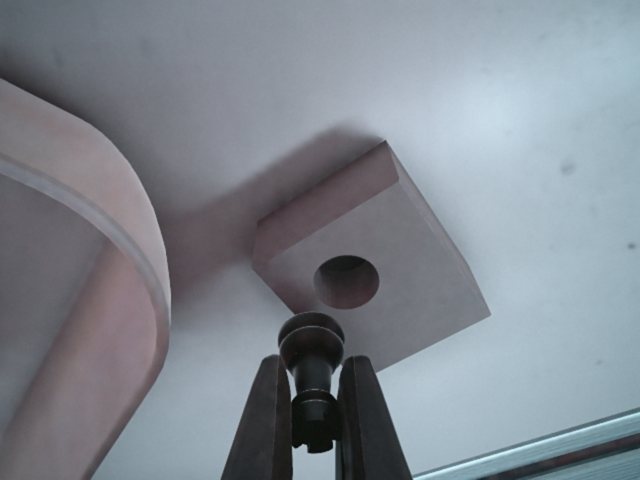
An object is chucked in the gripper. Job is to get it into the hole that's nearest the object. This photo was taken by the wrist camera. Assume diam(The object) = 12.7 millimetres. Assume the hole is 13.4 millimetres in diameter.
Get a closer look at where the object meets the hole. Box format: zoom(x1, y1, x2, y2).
zoom(140, 150, 470, 480)
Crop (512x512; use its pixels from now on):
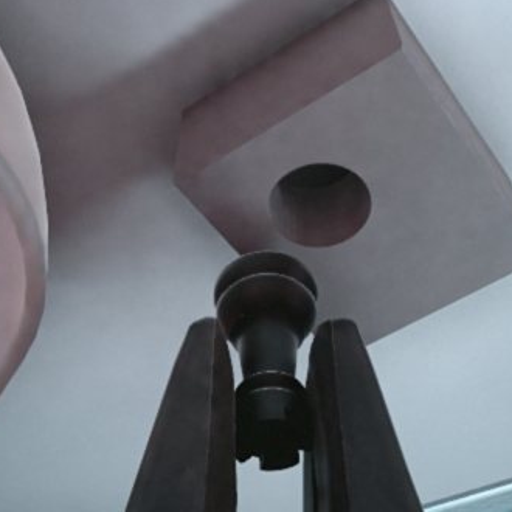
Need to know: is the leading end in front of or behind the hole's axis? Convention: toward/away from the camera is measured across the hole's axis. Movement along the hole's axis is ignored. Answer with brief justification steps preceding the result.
Leading end at [265, 287], hole at [319, 206]
Gap along the axis ≈ 8.6 mm
Pushed straight in, it lands at [264, 243]
Its miss has a component of 33.2 px away from the viewer
Scale that way ≈ 6.13 px/mm
Offset = 33.2 / 6.13 = 5.4 mm
Final answer: Behind
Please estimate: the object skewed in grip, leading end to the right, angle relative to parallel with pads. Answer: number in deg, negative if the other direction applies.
-1
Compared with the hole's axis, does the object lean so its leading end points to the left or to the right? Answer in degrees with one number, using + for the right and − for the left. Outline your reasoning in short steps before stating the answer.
Leading end at [265, 287]
20 mm back along its center line: [271, 423]
If it were straight, that would be at [268, 417]
The difference has a component of 2.1 px to the right
At about 9.66 px/mm, that's 2.1 / 9.66 = 0.2 mm
Its tail end leans asin(0.2 / 20) = 1° that way, so its leading end points to the left
Final answer: -1
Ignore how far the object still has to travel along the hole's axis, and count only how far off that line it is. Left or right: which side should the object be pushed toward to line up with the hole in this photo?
right
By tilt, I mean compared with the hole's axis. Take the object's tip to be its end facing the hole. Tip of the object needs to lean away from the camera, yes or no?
Yes
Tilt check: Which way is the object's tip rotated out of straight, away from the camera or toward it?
The tip is rotated 3° toward the camera.
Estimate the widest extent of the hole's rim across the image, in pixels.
104 px
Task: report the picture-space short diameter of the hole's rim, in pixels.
84 px
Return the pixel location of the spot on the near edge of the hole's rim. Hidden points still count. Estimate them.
[317, 163]
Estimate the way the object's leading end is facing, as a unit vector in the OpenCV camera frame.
[-0.04, -0.56, 0.83]
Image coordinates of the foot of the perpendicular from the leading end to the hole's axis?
[324, 249]
